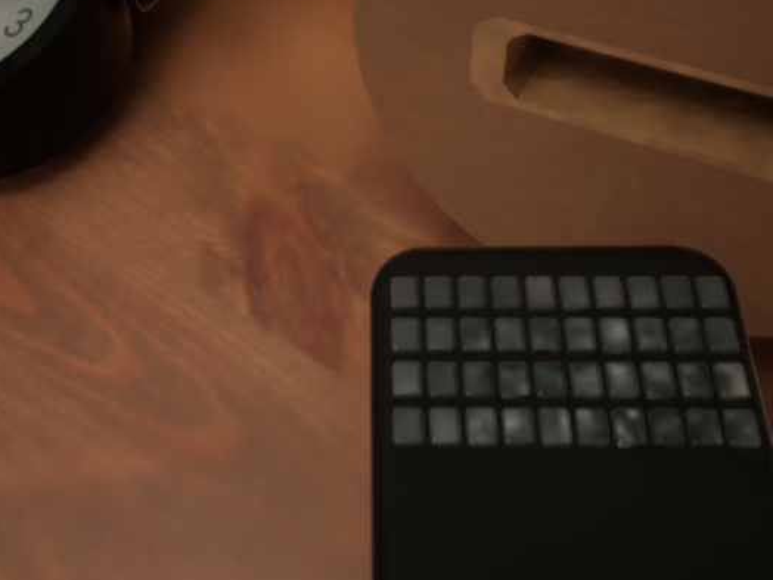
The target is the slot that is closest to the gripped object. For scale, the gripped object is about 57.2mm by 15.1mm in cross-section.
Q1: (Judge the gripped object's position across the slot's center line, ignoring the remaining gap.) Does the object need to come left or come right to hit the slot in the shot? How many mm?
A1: Right, 5.3 mm
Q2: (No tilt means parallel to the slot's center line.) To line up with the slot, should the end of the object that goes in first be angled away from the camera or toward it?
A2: away
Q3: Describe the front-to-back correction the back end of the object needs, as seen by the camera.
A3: Leaning toward the camera
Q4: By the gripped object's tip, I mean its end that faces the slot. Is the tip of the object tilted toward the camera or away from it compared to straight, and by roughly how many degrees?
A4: Toward the camera, 1.9°
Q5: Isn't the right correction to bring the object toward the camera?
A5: Yes
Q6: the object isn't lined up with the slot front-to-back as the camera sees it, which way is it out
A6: back, away from the camera
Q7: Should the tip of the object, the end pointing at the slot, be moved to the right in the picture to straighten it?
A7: Yes
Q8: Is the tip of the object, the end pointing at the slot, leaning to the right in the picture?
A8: No
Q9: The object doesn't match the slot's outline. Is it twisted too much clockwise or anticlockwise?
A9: clockwise
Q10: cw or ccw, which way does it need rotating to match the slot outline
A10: ccw
